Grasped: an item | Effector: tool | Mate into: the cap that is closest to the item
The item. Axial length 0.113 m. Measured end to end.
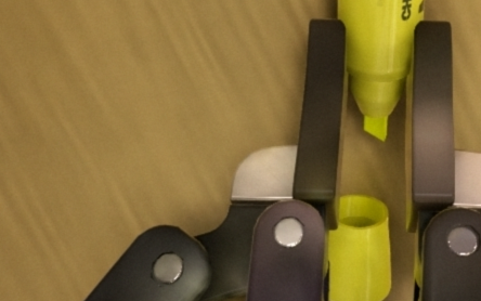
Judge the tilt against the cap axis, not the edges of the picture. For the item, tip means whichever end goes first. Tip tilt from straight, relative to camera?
10° away from the camera.
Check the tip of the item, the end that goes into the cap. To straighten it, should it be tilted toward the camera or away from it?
Toward the camera
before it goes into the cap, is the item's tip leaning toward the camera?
no
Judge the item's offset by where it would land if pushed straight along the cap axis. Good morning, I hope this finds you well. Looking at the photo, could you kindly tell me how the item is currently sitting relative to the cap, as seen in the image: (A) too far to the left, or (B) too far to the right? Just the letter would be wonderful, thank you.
B
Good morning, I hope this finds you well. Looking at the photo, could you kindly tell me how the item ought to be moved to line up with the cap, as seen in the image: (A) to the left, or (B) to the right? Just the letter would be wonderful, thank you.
A
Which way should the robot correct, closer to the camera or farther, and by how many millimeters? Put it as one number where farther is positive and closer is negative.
+3 mm
